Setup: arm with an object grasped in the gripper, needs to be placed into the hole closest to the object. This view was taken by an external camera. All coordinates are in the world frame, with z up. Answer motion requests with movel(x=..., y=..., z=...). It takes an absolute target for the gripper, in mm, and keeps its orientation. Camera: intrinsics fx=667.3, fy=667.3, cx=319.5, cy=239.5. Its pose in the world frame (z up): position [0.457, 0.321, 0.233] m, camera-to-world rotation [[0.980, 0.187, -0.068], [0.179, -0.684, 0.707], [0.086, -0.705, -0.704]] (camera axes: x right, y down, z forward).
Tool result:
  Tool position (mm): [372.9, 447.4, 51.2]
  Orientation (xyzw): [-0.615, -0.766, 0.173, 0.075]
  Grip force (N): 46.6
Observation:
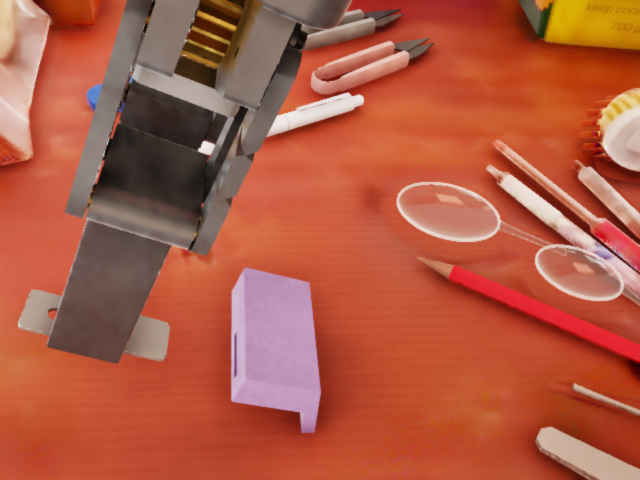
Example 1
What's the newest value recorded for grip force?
46.6 N
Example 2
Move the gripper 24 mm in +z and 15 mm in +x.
movel(x=387.9, y=447.4, z=75.2)
